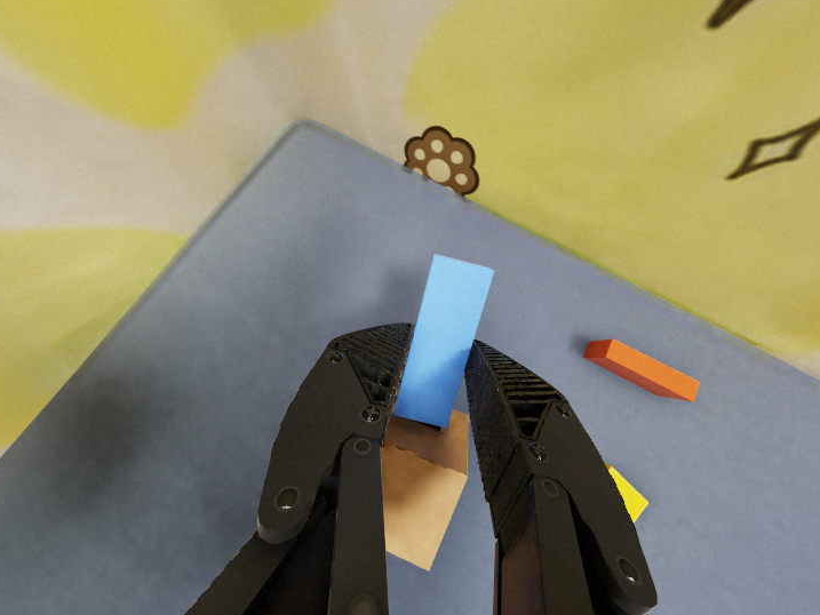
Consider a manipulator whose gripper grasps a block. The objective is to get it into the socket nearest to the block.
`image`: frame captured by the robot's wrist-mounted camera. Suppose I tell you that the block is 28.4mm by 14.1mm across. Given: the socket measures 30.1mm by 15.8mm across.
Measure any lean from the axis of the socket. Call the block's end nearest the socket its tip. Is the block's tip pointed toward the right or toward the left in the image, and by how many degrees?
Toward the right, 3.4°
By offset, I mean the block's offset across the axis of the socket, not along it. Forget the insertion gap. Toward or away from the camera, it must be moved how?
Away from the camera
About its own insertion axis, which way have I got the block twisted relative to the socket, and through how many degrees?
Counterclockwise, through 7.7 degrees.
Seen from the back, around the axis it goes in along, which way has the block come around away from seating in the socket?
Counterclockwise
